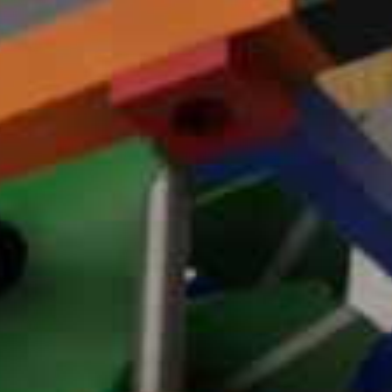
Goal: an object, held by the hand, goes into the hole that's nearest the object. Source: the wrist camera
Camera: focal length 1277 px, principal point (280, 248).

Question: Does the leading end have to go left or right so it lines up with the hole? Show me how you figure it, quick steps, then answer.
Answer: Leading end at (166, 172), hole at (203, 117)
Gap along the axis ≈ 8.8 mm
Pushed straight in, it lands at (166, 114)
Its miss has a component of 37.4 px left
Scale that way ≈ 7.62 px/mm
Offset = 37.4 / 7.62 = 4.9 mm
Answer: right
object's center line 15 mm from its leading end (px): (161, 280)
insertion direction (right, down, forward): [-0.04, -0.89, 0.45]
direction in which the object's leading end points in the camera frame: [0.00, -0.91, 0.41]
